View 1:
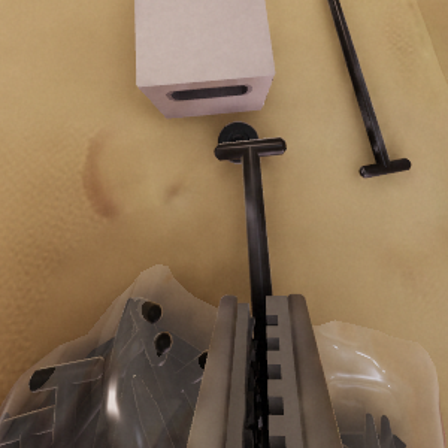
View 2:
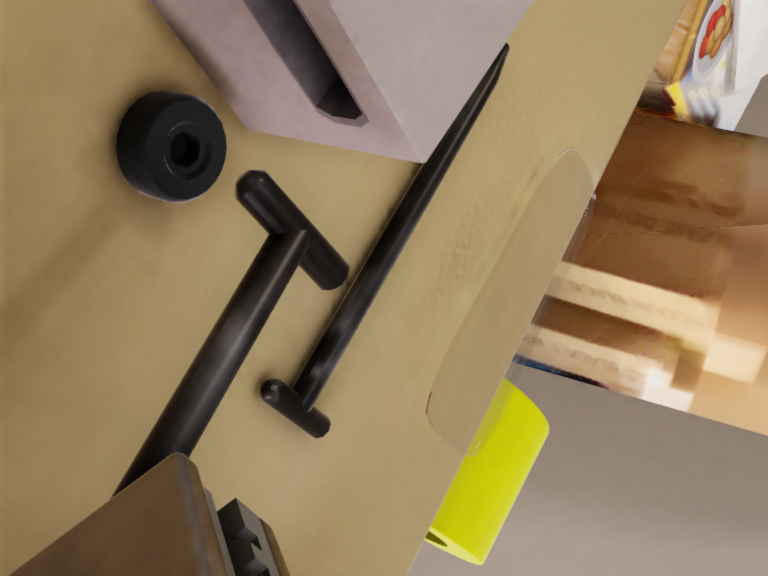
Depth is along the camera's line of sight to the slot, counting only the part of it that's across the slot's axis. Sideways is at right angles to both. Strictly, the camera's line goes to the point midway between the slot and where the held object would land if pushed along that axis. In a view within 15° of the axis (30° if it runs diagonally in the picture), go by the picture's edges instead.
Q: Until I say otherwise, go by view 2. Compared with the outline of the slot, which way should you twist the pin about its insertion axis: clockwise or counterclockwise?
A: Twist it clockwise.

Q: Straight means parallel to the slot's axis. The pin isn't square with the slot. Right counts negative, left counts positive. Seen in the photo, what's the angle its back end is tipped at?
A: -4°

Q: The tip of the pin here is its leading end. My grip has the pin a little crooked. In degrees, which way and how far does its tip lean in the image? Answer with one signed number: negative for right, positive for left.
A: 4°

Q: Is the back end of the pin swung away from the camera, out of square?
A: No

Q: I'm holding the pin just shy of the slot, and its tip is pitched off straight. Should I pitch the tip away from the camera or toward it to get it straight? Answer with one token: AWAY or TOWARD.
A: TOWARD

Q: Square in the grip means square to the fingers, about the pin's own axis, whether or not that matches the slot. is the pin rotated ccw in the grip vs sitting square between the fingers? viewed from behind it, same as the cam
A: yes

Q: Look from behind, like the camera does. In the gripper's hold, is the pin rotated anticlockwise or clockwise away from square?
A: It's rotated anticlockwise by 3 degrees.

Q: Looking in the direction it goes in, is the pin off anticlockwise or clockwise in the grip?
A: anticlockwise

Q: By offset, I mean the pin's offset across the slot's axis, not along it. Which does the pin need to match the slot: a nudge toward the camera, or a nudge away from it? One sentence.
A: It needs a nudge toward the camera.

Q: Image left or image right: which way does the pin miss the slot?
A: Image right
